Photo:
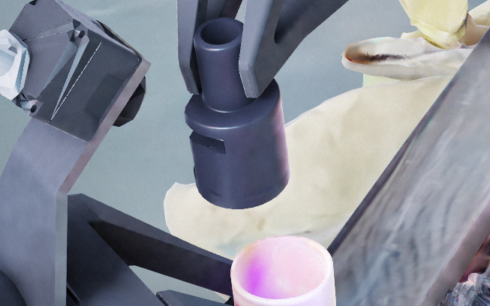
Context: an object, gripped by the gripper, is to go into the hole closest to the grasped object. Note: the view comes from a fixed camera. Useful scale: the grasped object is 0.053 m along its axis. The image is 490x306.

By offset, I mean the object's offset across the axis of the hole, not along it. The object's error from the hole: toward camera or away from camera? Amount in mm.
Away from camera, 1.9 mm.
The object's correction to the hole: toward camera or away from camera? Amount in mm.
Toward camera, 1.9 mm.
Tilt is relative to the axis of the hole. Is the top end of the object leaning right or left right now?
Left
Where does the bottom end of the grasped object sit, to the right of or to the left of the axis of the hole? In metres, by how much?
0.0083 m left
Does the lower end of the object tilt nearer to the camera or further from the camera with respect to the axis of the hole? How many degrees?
6° further
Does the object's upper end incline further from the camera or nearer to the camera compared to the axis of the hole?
Nearer
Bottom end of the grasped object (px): [243, 177]
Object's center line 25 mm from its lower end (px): [232, 112]
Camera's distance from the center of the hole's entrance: 42.3 cm
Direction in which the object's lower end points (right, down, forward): [0.10, 0.75, 0.66]
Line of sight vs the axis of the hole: 49°
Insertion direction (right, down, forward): [0.08, 0.82, 0.57]
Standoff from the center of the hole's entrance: 0.0335 m
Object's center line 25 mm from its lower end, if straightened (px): [234, 105]
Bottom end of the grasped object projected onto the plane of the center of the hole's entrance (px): [253, 266]
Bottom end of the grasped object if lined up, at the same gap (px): [272, 178]
